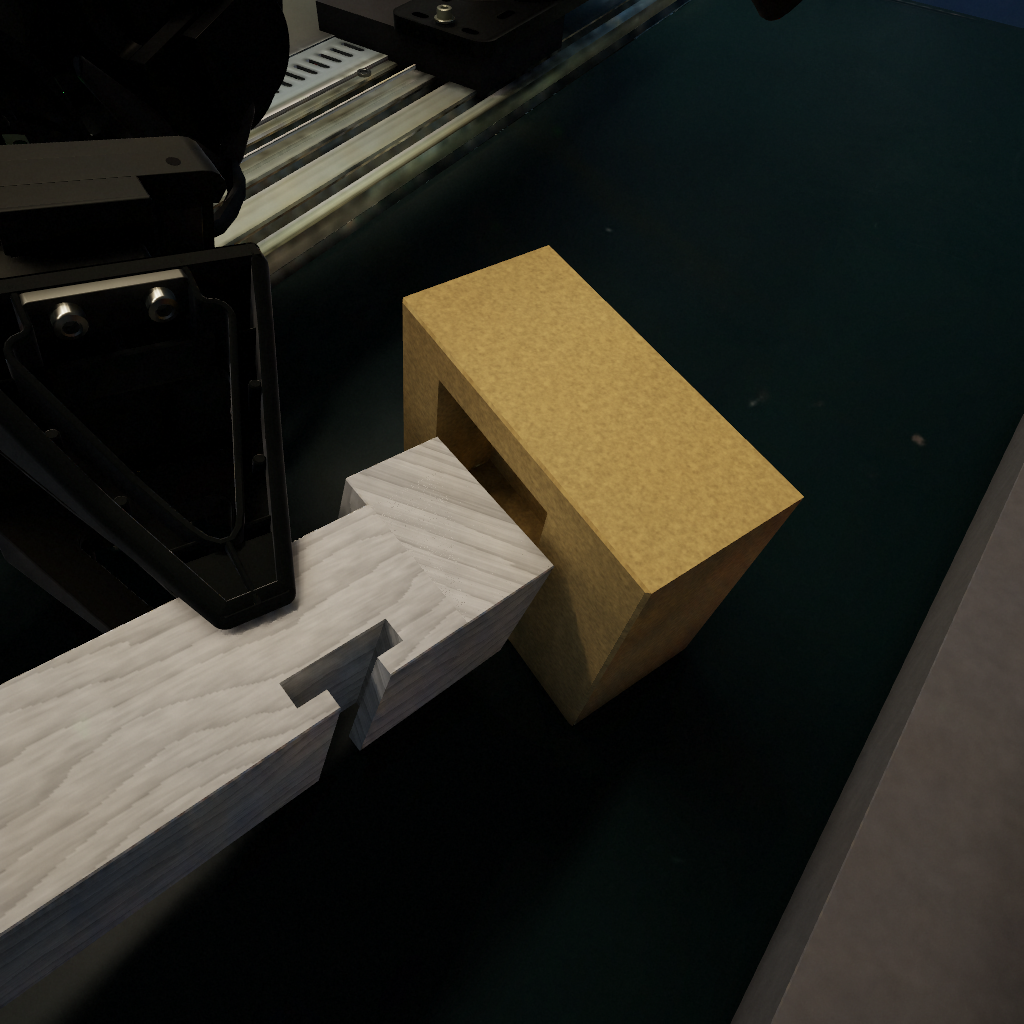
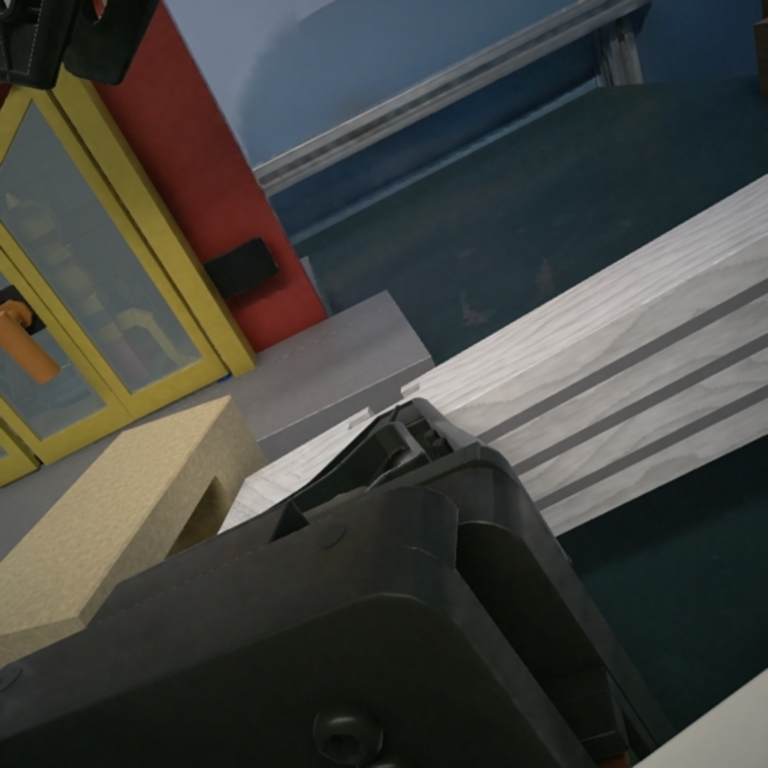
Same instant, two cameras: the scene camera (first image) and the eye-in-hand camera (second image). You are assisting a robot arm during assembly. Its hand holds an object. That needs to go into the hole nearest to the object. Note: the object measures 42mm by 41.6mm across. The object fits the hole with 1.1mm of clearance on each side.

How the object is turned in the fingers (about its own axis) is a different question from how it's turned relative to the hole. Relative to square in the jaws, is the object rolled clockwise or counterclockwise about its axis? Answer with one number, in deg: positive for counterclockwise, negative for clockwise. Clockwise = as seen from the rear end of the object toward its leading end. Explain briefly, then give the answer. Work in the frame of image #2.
Across its leading end, its midline runs from (225, 516) to (315, 623)
Square in the fingers, that would run from (225, 517) to (315, 622)
So it's rolled about 1° clockwise
Answer: -1
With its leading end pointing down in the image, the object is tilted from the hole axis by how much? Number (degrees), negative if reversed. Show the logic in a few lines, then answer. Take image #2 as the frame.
Leading end at (272, 571)
50 mm back along its center line: (425, 490)
If it were straight, that would be at (440, 530)
The difference has a component of 42.3 px up in the image
At about 3.96 px/mm, that's 42.3 / 3.96 = 10.7 mm
Its rear end leans asin(10.7 / 50) = 12° that way, so its leading end points down in the image
Answer: 12
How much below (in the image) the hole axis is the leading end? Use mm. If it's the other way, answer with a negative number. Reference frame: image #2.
-1.2
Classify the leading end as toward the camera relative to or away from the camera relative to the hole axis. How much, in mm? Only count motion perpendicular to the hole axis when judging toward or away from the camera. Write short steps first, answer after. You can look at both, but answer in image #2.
Image #2: leading end at (272, 571), hole at (226, 587)
Image #1: leading end at (470, 548), hole at (482, 497)
Let g be the gap along the axis, d the offset away from image #2's camera, and s the offset downward in image #2
s ≈ -1.2 mm
In image #2 it looks 12.6 mm out along the axis: 0.83 g + 0.56 d = 12.6
In image #1 it looks 9.9 mm across the axis (down is positive): 0.98 d - 0.18 s = 9.9
Solving: g = 8.5 mm, d = 9.9 mm
Answer: 9.9 mm away
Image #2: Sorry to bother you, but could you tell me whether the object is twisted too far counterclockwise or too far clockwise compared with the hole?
Clockwise
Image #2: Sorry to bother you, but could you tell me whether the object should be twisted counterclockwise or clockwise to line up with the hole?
Counterclockwise
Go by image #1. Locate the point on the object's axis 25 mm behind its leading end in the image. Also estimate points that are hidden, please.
(389, 596)
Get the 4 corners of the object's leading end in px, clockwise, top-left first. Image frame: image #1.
(437, 435), (555, 565), (500, 649), (404, 535)
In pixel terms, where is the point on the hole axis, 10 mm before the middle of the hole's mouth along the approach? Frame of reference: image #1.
(448, 515)
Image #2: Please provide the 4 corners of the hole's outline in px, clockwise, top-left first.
(215, 474), (285, 585), (239, 716), (145, 589)
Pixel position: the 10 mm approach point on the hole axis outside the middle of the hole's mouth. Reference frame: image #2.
(259, 579)
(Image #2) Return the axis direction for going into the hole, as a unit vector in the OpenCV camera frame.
[-0.91, 0.30, 0.28]
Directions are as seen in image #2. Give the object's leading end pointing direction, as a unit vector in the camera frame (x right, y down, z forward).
[-0.84, 0.49, 0.23]
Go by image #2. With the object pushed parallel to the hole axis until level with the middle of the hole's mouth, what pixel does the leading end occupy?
(246, 578)
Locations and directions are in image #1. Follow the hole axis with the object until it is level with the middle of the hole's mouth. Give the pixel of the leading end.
(499, 533)
